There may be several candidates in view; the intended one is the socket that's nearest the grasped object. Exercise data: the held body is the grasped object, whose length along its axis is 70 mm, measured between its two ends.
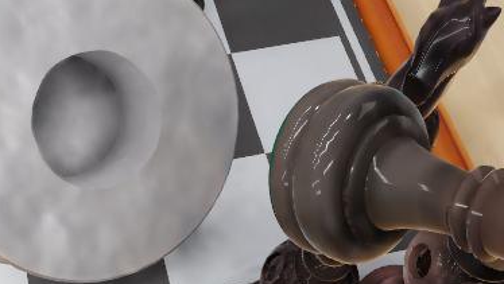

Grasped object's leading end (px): (331, 164)
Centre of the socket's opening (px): (98, 119)
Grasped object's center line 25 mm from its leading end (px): (470, 202)
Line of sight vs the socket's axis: 21 deg
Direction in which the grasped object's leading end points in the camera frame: [-0.55, -0.16, 0.82]
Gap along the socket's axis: 57.3 mm
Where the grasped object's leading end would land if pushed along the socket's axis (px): (173, 141)
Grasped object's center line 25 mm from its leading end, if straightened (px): (454, 183)

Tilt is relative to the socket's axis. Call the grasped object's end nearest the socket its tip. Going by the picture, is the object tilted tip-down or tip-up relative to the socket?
tip-up

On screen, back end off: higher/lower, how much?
Lower, 5°

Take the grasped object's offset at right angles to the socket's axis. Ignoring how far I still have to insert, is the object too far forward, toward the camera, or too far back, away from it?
It's too far back.

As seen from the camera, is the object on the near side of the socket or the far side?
far

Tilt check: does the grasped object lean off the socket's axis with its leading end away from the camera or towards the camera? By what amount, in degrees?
Towards, 9 deg
